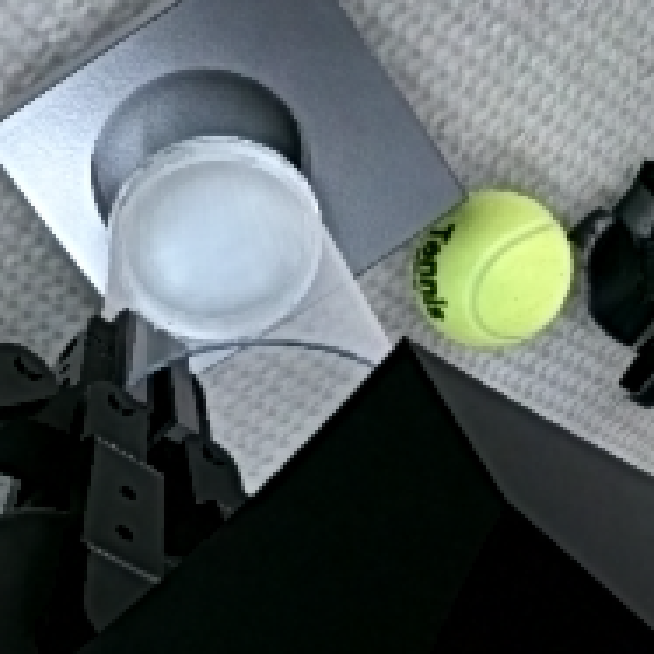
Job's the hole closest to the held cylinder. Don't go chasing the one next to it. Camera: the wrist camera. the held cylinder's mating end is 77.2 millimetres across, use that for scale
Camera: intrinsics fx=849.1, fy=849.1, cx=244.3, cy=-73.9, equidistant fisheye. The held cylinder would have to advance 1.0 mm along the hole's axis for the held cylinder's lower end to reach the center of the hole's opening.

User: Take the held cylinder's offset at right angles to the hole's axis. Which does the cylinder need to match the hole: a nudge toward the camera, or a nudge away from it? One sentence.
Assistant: It needs a nudge toward the camera.
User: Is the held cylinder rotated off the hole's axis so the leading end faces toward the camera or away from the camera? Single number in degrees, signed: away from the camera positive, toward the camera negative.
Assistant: -1
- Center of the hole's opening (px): [202, 177]
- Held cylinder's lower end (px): [215, 236]
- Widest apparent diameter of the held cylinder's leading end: 213 px
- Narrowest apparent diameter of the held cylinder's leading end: 191 px
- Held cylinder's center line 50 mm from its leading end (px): [226, 298]
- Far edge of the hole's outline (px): [220, 275]
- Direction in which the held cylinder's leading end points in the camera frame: [-0.10, -0.04, 0.99]
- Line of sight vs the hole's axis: 18°
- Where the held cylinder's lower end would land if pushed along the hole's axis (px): [214, 235]
